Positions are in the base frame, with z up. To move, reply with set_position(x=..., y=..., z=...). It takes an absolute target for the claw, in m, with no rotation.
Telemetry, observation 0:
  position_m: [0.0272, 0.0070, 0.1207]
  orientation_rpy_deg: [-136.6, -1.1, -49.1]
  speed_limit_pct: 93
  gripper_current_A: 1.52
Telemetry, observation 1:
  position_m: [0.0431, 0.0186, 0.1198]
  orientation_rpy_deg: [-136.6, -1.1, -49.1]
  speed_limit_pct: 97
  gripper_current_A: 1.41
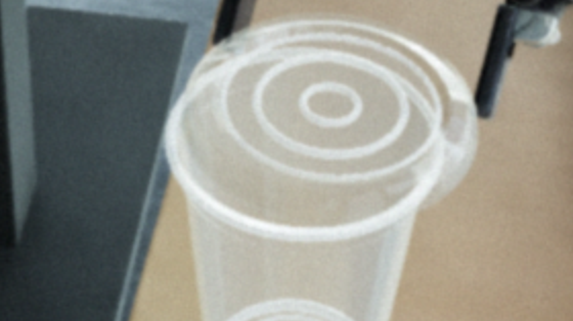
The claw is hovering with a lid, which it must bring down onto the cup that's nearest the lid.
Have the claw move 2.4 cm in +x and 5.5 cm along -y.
set_position(x=0.0671, y=-0.0364, z=0.1198)
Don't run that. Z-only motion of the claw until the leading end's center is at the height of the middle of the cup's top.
set_position(x=0.0431, y=0.0186, z=0.1062)
